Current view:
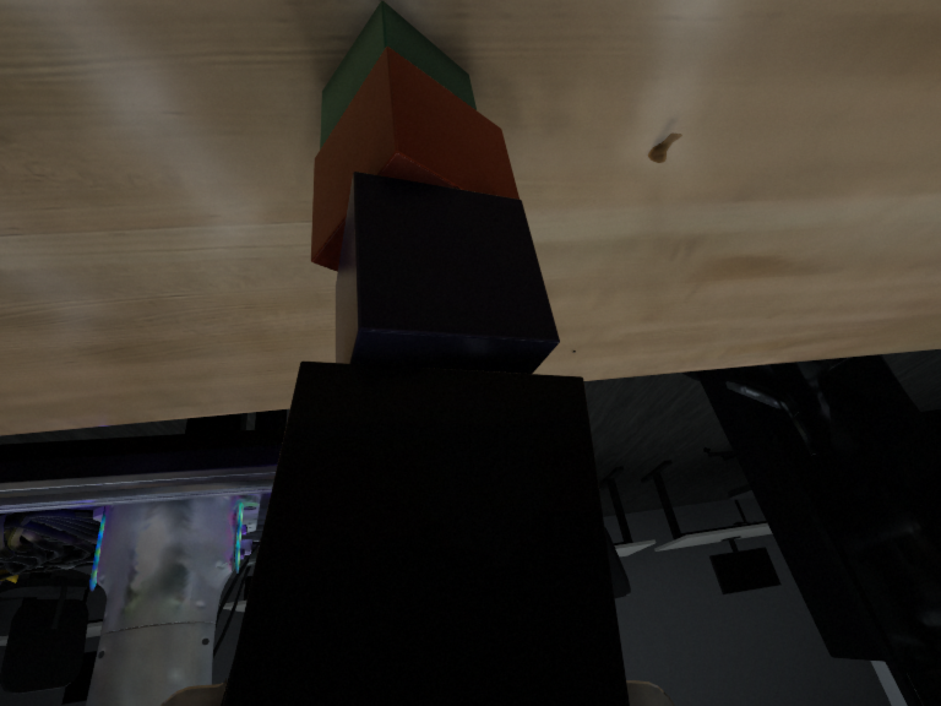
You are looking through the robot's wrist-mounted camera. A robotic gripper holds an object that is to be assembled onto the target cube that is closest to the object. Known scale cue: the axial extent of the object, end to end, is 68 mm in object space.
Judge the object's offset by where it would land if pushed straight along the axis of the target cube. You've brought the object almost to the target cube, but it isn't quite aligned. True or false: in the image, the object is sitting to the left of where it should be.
True
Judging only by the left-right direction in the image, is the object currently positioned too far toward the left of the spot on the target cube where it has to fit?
Yes
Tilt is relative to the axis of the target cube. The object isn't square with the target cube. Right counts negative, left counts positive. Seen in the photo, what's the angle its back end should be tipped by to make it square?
-8°
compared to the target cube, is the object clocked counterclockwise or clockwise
counterclockwise
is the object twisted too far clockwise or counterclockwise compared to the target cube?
counterclockwise
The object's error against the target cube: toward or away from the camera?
Away
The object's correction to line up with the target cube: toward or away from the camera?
Toward
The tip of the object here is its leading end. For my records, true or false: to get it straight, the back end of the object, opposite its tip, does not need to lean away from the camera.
False
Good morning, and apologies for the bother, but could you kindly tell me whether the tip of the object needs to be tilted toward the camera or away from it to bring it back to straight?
Toward
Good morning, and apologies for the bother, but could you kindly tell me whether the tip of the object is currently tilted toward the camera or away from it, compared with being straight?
Away
